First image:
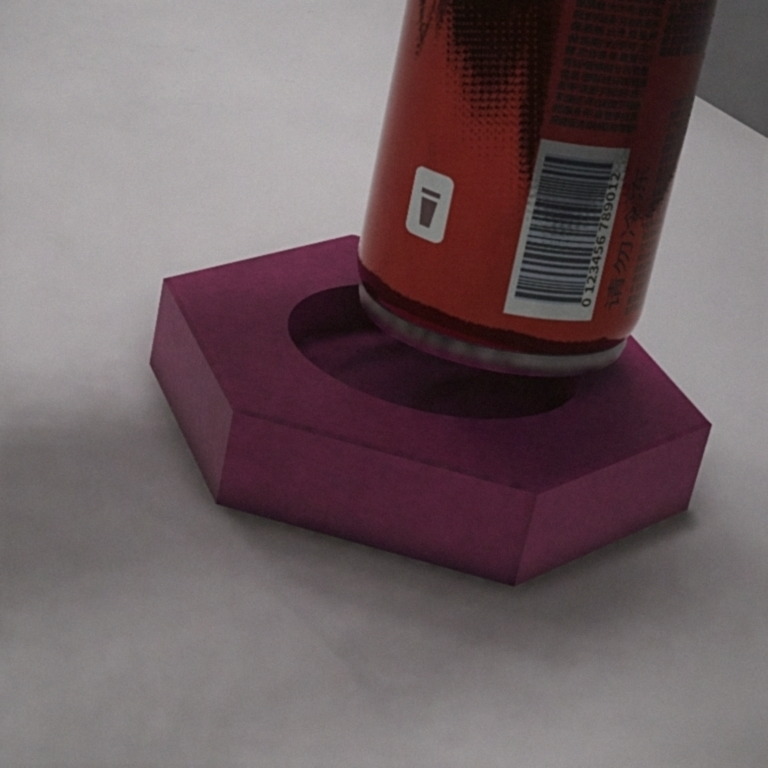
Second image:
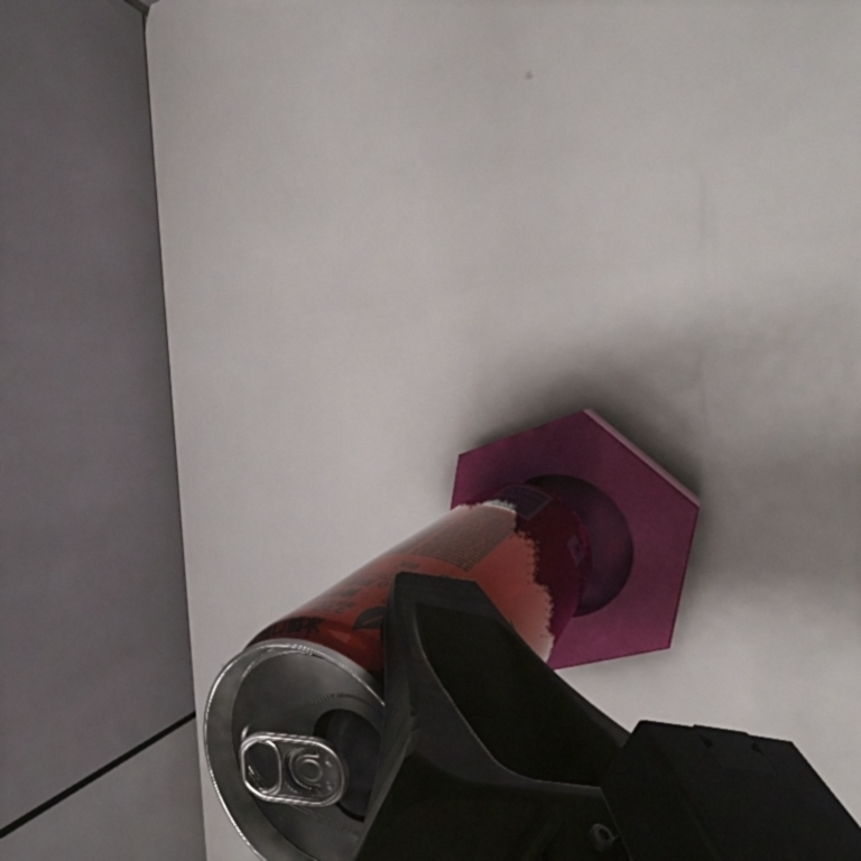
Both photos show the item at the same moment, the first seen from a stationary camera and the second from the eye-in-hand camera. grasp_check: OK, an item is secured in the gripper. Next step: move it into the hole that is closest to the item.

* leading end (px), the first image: (489, 326)
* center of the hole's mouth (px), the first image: (434, 347)
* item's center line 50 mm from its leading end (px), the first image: (542, 82)
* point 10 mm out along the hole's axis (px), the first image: (445, 301)
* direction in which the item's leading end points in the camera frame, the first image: [-0.18, 0.92, 0.35]
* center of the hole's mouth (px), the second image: (557, 546)
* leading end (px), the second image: (526, 546)
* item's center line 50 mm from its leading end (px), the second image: (482, 591)
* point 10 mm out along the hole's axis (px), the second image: (552, 552)
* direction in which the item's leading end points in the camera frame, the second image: [0.43, -0.14, 0.89]
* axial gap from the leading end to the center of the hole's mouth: 4.1 mm
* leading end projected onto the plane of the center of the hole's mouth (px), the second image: (528, 544)
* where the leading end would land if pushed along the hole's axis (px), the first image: (485, 344)
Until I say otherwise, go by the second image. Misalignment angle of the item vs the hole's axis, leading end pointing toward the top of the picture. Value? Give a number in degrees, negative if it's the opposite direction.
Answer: 4
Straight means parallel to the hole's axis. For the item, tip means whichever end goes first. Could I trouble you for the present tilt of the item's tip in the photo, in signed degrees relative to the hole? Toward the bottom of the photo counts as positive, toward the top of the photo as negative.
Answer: -4°
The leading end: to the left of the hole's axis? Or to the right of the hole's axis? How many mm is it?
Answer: left, 12.0 mm
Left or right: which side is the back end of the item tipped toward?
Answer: Left
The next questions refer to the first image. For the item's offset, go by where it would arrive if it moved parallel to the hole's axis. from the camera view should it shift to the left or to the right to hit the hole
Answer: to the left
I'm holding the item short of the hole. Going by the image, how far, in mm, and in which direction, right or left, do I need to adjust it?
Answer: 9.6 mm, left
